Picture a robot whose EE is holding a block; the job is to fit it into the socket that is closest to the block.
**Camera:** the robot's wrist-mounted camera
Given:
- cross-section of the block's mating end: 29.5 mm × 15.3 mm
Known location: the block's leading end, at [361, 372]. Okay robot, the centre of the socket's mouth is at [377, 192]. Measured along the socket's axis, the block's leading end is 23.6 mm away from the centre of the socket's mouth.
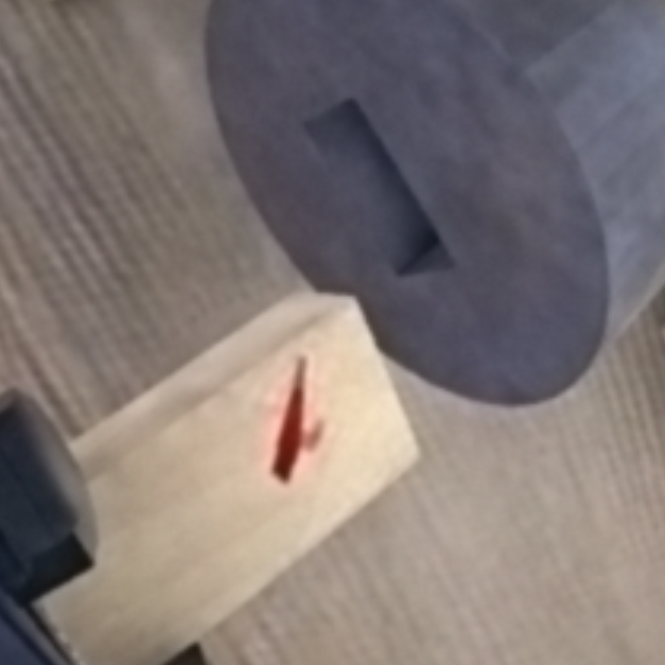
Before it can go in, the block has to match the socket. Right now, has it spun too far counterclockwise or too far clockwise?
clockwise
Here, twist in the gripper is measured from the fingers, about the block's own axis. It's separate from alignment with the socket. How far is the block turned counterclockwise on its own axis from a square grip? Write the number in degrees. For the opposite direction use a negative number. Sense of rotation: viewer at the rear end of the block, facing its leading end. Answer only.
-10.7
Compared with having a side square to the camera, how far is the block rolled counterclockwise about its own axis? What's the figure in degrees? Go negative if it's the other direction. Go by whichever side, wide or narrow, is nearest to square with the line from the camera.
-28.6
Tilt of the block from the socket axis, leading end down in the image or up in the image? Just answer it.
down
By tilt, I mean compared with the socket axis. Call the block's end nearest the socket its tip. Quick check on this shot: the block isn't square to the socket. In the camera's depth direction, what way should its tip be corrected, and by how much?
Toward the camera, 4.3°
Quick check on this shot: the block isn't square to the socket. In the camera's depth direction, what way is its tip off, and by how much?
Away from the camera, 4.3°
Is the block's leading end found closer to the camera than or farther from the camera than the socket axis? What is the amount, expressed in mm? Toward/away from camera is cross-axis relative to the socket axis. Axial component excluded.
closer, 1.3 mm
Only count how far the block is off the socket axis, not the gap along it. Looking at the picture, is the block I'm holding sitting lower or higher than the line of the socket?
lower
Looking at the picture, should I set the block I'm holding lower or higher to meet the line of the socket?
higher
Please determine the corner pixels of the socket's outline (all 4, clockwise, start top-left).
[301, 123], [353, 96], [457, 267], [397, 277]
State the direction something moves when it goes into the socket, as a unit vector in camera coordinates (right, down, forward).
[0.76, -0.56, 0.32]
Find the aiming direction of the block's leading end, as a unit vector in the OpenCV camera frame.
[0.77, -0.51, 0.38]
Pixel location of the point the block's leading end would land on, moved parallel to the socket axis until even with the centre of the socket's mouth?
[459, 287]
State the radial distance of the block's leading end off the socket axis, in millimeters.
20.9 mm
